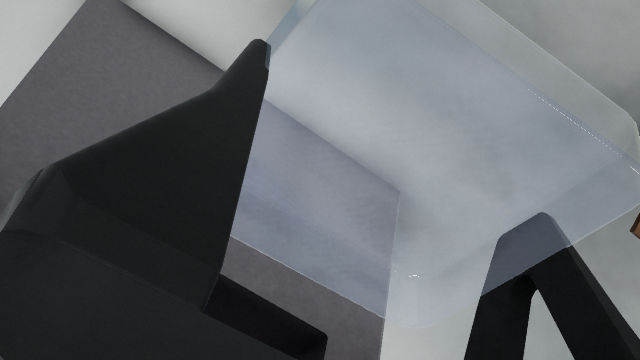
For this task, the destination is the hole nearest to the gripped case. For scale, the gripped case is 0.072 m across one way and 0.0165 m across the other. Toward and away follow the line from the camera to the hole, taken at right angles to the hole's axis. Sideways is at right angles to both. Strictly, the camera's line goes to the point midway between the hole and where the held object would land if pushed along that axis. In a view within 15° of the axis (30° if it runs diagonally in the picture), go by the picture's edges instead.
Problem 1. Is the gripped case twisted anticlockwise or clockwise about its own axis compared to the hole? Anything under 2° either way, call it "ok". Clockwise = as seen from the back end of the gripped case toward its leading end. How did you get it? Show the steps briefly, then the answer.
Across its leading end, its midline runs from (184, 181) to (407, 304)
Matched to the hole, that would run from (185, 179) to (407, 306)
So it's rolled about 1° anticlockwise
So: ok
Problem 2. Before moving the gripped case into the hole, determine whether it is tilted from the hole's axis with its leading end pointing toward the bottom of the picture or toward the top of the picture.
Down
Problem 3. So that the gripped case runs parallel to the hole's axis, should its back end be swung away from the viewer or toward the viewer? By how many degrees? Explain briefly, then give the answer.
Leading end at (302, 246)
50 mm back along its center line: (440, 128)
If it were straight, that would be at (448, 134)
The difference has a component of 2.8 px toward the viewer
At about 2.55 px/mm, that's 2.8 / 2.55 = 1.1 mm
Its back end leans asin(1.1 / 50) = 1° that way, so its leading end points away from the viewer
So: Away, 1°
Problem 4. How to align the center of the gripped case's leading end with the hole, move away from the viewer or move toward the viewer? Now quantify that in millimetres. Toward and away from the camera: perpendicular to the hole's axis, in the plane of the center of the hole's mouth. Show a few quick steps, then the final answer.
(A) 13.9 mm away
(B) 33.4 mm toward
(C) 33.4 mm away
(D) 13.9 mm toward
Leading end at (302, 246), hole at (202, 300)
Gap along the axis ≈ 25.2 mm
Pushed straight in, it lands at (248, 288)
Its miss has a component of 43.3 px away from the viewer
Scale that way ≈ 3.11 px/mm
Offset = 43.3 / 3.11 = 13.9 mm
So: D
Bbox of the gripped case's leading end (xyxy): [173, 156, 409, 332]
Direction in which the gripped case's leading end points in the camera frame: [-0.55, 0.52, 0.65]
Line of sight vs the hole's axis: 37°
